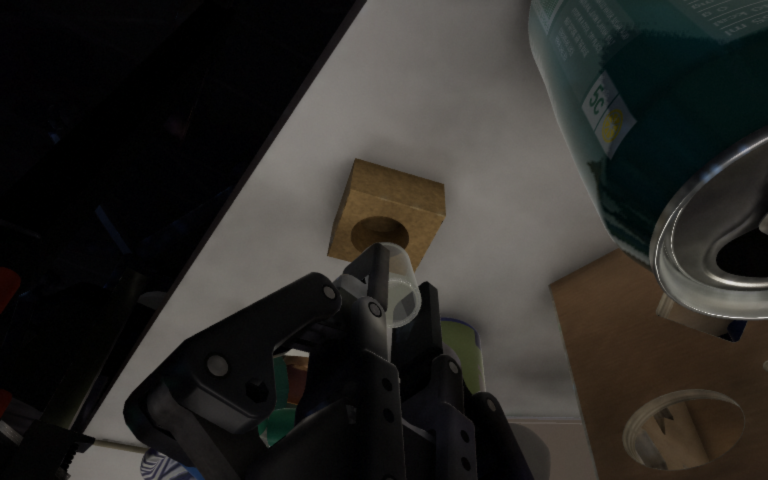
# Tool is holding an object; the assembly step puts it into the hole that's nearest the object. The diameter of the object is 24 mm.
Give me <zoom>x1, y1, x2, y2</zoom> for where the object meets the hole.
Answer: <zoom>240, 160, 460, 380</zoom>
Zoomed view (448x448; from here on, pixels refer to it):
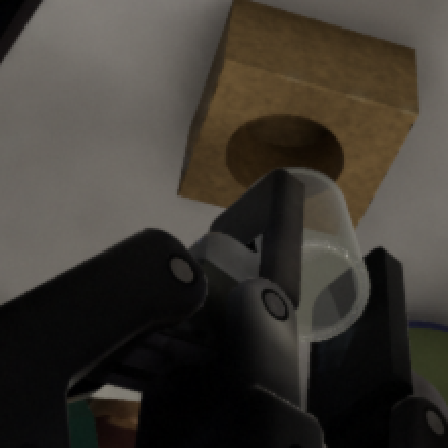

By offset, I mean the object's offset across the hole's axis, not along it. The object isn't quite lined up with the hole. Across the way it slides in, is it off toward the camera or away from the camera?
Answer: toward

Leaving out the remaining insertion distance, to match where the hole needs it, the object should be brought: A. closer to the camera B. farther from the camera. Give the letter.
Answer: B

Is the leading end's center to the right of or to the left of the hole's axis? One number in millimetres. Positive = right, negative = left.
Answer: 3

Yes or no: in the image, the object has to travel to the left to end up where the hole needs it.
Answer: Yes

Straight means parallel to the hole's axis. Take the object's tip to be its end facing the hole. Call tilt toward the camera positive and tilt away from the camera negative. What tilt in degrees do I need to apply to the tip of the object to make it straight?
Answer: +20.8°

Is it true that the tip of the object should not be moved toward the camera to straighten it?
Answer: No
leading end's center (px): x=292, y=216
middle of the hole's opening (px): x=284, y=159
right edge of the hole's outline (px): x=344, y=163
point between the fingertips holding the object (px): x=306, y=243
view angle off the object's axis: 27.9°
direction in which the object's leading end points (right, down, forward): [-0.11, -0.41, 0.91]
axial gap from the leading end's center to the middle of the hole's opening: 20 mm
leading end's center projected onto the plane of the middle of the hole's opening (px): x=297, y=153
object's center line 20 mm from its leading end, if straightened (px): x=287, y=289
